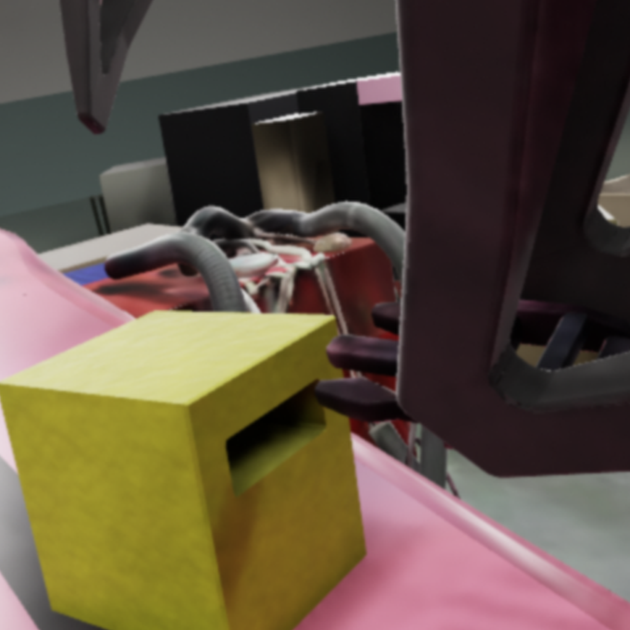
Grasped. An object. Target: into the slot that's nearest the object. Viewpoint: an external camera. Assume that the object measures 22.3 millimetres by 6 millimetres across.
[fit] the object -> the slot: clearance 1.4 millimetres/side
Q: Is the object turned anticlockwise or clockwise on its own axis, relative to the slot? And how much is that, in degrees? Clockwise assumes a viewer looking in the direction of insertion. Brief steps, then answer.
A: Across its leading end, its midline runs from (329, 340) to (335, 359)
Matched to the slot, that would run from (331, 338) to (333, 361)
So it's rolled about 21° anticlockwise
Answer: Anticlockwise, 21°

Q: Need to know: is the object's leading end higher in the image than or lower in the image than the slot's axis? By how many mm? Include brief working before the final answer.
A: Leading end at (332, 350), slot at (279, 434)
Gap along the axis ≈ 9.7 mm
Pushed straight in, it lands at (273, 347)
Its miss has a component of 86.6 px toward the top of the picture
Scale that way ≈ 6.9 px/mm
Offset = 86.6 / 6.9 = 12.6 mm
Answer: Higher, 12.6 mm

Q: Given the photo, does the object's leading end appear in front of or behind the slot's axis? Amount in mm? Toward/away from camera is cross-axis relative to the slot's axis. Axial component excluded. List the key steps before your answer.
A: Leading end at (332, 350), slot at (279, 434)
Gap along the axis ≈ 9.7 mm
Pushed straight in, it lands at (273, 347)
Its miss has a component of 13.8 px toward the viewer
Scale that way ≈ 3.86 px/mm
Offset = 13.8 / 3.86 = 3.6 mm
Answer: In front, 3.6 mm

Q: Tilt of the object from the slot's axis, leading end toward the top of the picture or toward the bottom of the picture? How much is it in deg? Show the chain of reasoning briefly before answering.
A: Leading end at (332, 350)
10 mm back along its center line: (400, 359)
If it were straight, that would be at (400, 353)
The difference has a component of 5.5 px toward the bottom of the picture
At about 7.73 px/mm, that's 5.5 / 7.73 = 0.7 mm
Its tail end leans asin(0.7 / 10) = 4° that way, so its leading end points toward the top of the picture
Answer: Up, 4°

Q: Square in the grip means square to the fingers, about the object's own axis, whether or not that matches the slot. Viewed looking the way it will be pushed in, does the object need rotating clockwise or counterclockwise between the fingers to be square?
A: clockwise

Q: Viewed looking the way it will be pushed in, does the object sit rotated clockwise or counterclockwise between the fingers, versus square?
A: counterclockwise
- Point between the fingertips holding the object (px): (489, 368)
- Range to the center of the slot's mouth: 13.2 cm
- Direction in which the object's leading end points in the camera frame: [-0.75, -0.12, 0.65]
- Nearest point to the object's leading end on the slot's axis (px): (338, 442)
